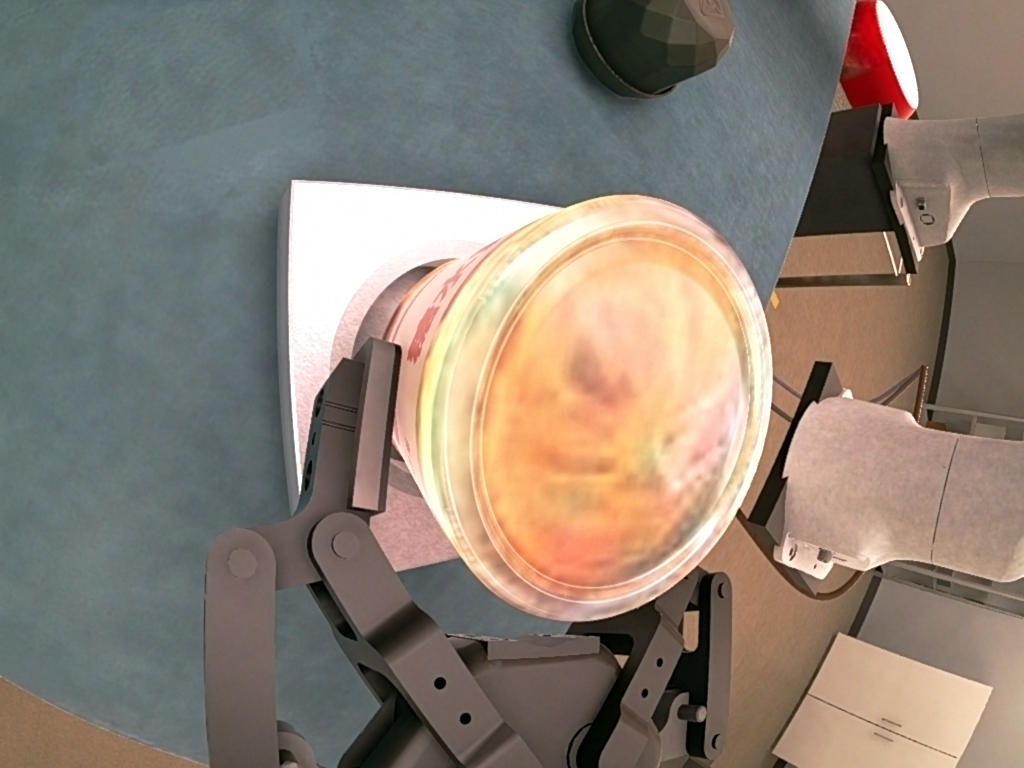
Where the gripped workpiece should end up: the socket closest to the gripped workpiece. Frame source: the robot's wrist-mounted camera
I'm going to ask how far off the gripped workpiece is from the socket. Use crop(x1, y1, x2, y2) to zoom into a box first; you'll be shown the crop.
crop(100, 100, 680, 680)
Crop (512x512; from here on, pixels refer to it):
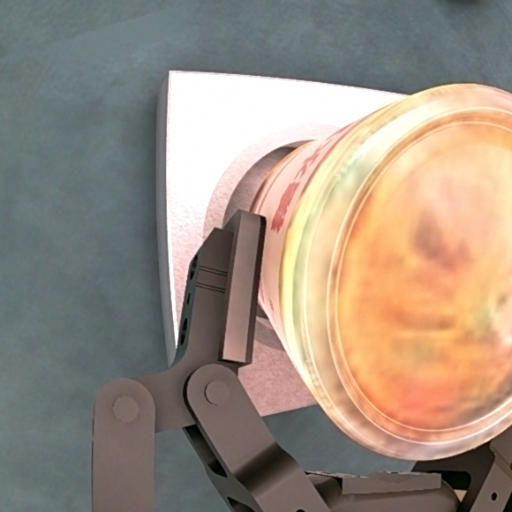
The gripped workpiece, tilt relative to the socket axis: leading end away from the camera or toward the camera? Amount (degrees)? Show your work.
Leading end at (347, 243)
50 mm back along its center line: (436, 270)
If it were straight, that would be at (446, 260)
The difference has a component of 7.5 px toward the camera
At about 2.9 px/mm, that's 7.5 / 2.9 = 2.6 mm
Its tail end leans asin(2.6 / 50) = 3° that way, so its leading end points away from the camera
Final answer: away, 3 degrees
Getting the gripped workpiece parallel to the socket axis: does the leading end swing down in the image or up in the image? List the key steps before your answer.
Leading end at (347, 243)
50 mm back along its center line: (436, 270)
If it were straight, that would be at (446, 260)
The difference has a component of 11.9 px down in the image
At about 3.97 px/mm, that's 11.9 / 3.97 = 3.0 mm
Its tail end leans asin(3.0 / 50) = 3° that way, so its leading end points up in the image
Final answer: down
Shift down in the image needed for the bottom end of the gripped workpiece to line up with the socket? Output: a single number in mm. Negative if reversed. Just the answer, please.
0.7
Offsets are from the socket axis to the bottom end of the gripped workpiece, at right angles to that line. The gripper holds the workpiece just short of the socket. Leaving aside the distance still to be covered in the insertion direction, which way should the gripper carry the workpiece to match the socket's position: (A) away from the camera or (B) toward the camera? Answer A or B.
A
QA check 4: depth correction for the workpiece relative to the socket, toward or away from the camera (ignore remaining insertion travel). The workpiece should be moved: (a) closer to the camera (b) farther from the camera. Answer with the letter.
b
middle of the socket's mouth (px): (318, 239)
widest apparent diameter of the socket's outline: 198 px
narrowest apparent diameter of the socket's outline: 177 px
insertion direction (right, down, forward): [-0.53, -0.10, 0.84]
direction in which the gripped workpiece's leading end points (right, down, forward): [-0.48, -0.15, 0.87]
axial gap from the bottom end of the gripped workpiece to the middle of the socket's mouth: 36.8 mm
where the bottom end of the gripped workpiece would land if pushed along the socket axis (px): (303, 235)
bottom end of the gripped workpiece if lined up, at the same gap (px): (365, 248)
